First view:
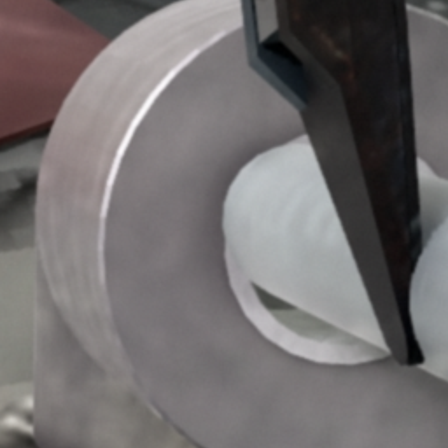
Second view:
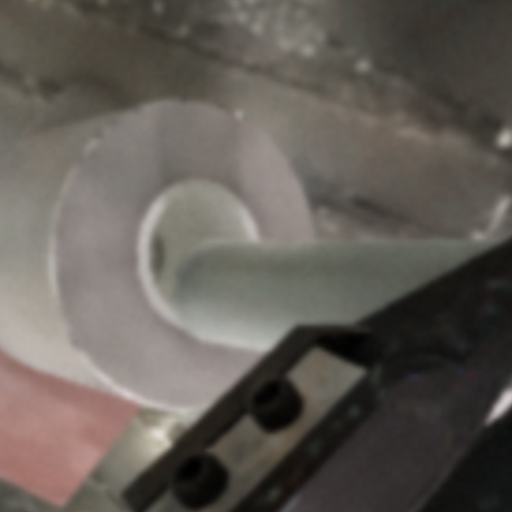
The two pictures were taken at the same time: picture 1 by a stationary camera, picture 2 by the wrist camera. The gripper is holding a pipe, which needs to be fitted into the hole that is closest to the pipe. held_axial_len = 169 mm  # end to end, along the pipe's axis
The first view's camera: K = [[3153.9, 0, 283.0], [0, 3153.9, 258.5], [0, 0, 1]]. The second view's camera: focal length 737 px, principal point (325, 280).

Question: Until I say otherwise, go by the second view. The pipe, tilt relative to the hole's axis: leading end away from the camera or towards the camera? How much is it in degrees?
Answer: 1° away
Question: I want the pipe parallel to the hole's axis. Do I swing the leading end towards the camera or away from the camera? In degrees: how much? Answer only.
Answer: 1° towards
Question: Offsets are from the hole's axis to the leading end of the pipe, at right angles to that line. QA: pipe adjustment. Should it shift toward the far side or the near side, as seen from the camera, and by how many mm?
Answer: Near side, 1.4 mm
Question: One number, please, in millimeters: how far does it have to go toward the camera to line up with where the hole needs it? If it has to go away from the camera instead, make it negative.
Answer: +1.4 mm
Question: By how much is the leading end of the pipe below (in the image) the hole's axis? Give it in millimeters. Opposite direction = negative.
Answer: 7.2
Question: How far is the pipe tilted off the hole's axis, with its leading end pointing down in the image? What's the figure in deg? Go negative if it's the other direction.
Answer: 1
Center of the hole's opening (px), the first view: (345, 246)
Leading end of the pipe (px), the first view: (302, 221)
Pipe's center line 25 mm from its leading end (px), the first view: (352, 240)
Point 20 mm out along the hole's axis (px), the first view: (384, 263)
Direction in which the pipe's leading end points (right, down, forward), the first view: [-0.24, -0.10, 0.96]
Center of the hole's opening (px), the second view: (202, 256)
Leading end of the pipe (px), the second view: (211, 291)
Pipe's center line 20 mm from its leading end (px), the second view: (270, 295)
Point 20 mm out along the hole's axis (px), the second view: (261, 258)
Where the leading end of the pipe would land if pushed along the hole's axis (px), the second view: (205, 290)
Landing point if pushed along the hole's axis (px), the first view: (298, 219)
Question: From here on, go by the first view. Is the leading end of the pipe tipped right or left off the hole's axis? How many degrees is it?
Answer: 1° left
